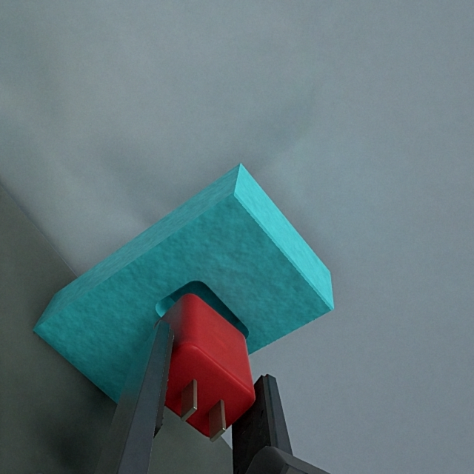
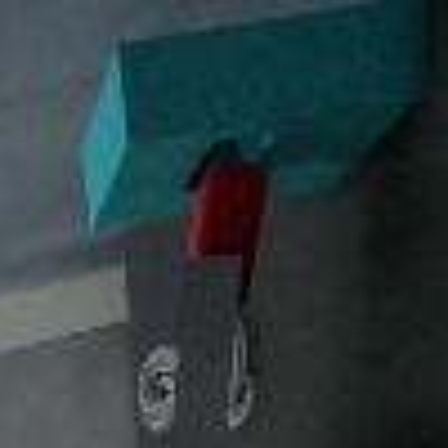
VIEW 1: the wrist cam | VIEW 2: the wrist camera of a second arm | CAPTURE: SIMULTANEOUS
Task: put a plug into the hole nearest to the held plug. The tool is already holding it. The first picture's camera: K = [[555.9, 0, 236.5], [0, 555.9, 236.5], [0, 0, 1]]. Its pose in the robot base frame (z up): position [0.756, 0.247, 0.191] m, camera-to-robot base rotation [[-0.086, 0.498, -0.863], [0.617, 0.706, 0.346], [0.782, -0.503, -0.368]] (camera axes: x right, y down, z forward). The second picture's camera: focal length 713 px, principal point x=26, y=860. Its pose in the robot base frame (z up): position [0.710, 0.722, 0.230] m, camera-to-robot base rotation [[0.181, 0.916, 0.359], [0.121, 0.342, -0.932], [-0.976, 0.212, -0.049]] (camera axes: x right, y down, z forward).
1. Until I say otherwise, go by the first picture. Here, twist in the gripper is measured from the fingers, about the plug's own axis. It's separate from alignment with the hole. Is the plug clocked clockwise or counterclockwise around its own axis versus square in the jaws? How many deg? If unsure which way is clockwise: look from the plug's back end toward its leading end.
12° clockwise

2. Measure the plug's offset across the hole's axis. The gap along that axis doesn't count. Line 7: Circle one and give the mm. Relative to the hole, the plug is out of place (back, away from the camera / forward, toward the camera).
Back, away from the camera, 1.8 mm

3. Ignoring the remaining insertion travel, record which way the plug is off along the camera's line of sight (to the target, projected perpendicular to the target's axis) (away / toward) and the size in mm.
Away, 1.8 mm
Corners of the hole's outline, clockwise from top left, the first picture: x=150, y=306, x=198, y=276, x=253, y=334, x=206, y=361
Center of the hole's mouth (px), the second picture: x=226, y=163
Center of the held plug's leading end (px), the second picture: x=231, y=180
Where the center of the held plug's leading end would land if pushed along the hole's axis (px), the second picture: x=230, y=161
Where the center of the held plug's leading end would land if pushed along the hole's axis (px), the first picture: x=202, y=324
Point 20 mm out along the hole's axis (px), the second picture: x=230, y=221
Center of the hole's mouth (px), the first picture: x=202, y=320

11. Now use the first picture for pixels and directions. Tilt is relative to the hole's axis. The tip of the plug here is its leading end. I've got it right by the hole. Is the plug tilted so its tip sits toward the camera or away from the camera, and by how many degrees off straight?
Tip away from the camera, 14°

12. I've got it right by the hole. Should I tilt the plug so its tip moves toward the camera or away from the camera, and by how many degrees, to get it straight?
Tip toward the camera, 14°
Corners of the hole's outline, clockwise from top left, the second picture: x=211, y=142, x=278, y=130, x=240, y=182, x=180, y=192

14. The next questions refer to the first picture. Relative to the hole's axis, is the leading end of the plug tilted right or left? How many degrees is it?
6° left

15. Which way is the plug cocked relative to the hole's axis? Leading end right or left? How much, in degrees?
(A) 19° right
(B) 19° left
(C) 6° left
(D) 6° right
C
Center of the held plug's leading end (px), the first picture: x=199, y=333
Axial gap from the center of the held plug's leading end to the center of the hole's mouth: 6.4 mm
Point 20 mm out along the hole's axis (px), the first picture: x=195, y=351

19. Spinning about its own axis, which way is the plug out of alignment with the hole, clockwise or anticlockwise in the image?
It's out anticlockwise.
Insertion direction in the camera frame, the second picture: [-0.18, -0.92, -0.36]
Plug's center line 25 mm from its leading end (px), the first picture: x=200, y=362
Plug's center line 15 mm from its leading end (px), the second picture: x=224, y=225
